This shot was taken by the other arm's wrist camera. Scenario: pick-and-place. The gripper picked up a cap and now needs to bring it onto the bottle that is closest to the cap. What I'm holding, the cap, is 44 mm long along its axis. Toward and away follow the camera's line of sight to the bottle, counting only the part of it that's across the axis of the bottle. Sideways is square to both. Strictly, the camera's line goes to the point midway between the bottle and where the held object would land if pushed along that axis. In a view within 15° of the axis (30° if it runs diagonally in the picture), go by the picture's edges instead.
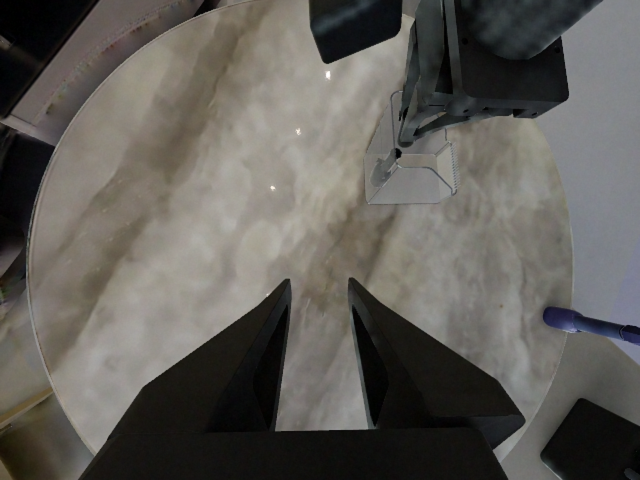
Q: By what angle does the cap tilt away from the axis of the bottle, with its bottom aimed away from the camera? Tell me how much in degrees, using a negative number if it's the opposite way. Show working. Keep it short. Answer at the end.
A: Bottom at [406, 139]
10 mm back along its center line: [407, 134]
If it were straight, that would be at [410, 133]
The difference has a component of 2.0 px towards the camera
At about 0.82 px/mm, that's 2.0 / 0.82 = 2.4 mm
Its top leans asin(2.4 / 10) = 14° that way, so its bottom points away from the camera
Answer: 14
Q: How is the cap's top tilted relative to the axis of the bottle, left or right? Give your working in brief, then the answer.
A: Bottom at [406, 139]
10 mm back along its center line: [407, 134]
If it were straight, that would be at [410, 133]
The difference has a component of 1.9 px left
At about 0.9 px/mm, that's 1.9 / 0.9 = 2.1 mm
Its top leans asin(2.1 / 10) = 12° that way, so its bottom points right
Answer: left
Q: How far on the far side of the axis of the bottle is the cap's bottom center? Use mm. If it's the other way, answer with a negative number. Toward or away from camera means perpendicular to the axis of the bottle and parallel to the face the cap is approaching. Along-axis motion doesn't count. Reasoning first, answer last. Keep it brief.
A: Bottom at [406, 139], bottle at [395, 153]
Gap along the axis ≈ 24.6 mm
Pushed straight on, it lands at [397, 151]
Its miss has a component of 2.3 px away from the camera
Scale that way ≈ 0.72 px/mm
Offset = 2.3 / 0.72 = 3.2 mm
Answer: 3.2
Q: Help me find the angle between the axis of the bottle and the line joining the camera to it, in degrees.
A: 37
